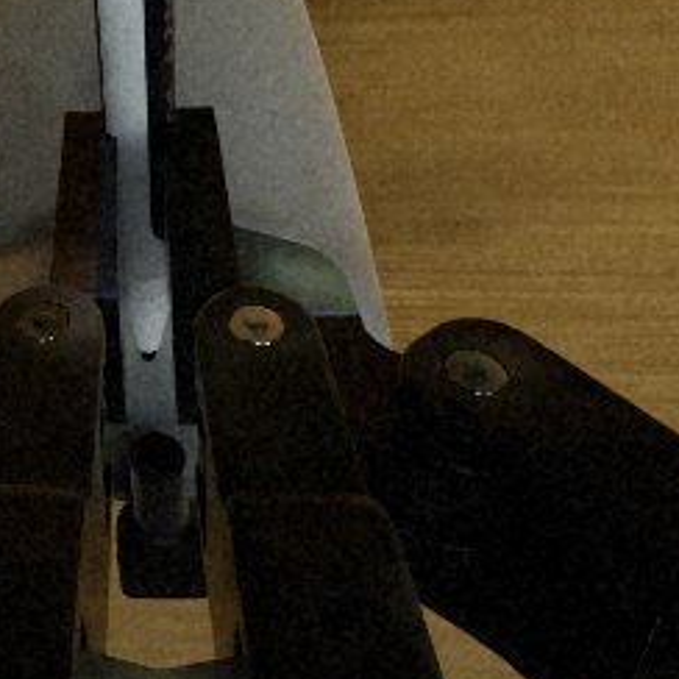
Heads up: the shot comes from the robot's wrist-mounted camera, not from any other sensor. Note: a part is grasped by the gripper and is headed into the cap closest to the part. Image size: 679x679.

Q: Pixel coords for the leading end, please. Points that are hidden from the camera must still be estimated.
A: (148, 362)
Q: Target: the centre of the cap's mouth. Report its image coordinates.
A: (157, 456)
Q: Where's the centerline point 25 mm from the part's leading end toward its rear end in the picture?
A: (143, 239)
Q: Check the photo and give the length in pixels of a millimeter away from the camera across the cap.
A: 5.3
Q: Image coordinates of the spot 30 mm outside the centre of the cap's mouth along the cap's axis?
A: (150, 352)
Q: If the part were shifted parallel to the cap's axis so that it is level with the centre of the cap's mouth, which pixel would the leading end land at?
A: (155, 456)
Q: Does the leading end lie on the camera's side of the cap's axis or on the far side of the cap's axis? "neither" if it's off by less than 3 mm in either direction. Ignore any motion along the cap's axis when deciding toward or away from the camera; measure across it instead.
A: neither
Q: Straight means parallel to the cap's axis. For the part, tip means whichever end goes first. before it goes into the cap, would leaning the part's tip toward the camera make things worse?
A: yes
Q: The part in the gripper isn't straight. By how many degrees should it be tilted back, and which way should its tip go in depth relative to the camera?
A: 7.9°, tip away from the camera
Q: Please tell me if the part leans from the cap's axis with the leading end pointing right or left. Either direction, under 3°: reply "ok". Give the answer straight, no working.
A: ok
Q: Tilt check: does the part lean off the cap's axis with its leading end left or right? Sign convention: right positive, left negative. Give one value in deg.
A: -1.1
